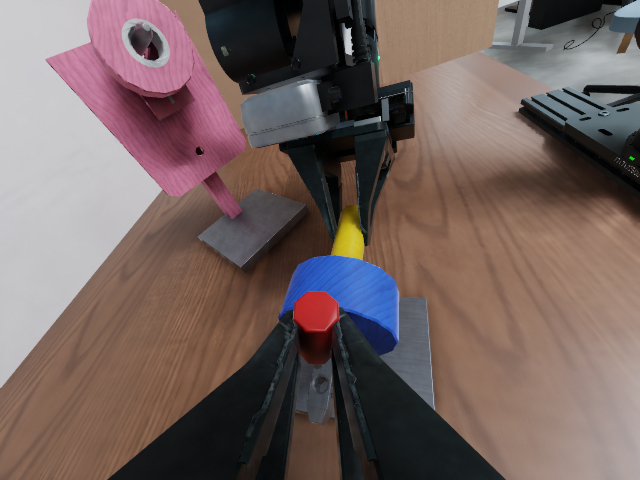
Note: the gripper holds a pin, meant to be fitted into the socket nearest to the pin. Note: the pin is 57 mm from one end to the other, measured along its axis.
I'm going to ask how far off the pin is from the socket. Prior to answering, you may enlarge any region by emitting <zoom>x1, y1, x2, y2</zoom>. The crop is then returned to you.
<zoom>260, 310, 360, 410</zoom>
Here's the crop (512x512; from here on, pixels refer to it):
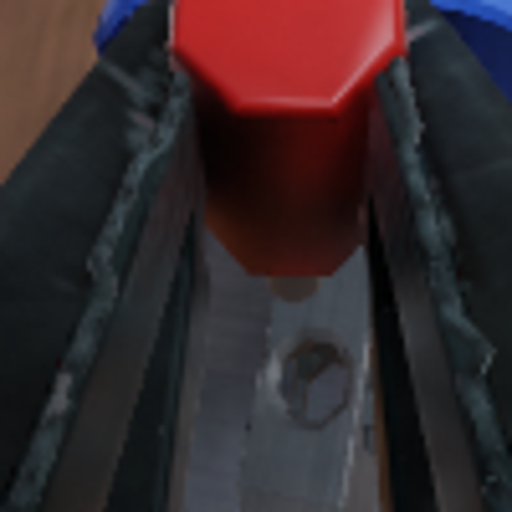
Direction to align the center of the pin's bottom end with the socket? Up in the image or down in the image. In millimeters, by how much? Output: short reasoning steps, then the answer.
Leading end at (295, 291), socket at (309, 376)
Gap along the axis ≈ 10.5 mm
Pushed straight in, it lands at (326, 324)
Its miss has a component of 50.9 px up in the image
Scale that way ≈ 10.98 px/mm
Offset = 50.9 / 10.98 = 4.6 mm
Answer: 4.6 mm down
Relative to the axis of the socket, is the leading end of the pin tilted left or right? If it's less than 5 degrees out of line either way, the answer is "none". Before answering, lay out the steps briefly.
Leading end at (295, 291)
50 mm back along its center line: (289, 48)
If it were straight, that would be at (77, 58)
The difference has a component of 203.0 px right
At about 13.81 px/mm, that's 203.0 / 13.81 = 14.7 mm
Its tail end leans asin(14.7 / 50) = 17° that way, so its leading end points left
Answer: Left
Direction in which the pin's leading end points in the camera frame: [0.00, 0.69, 0.72]
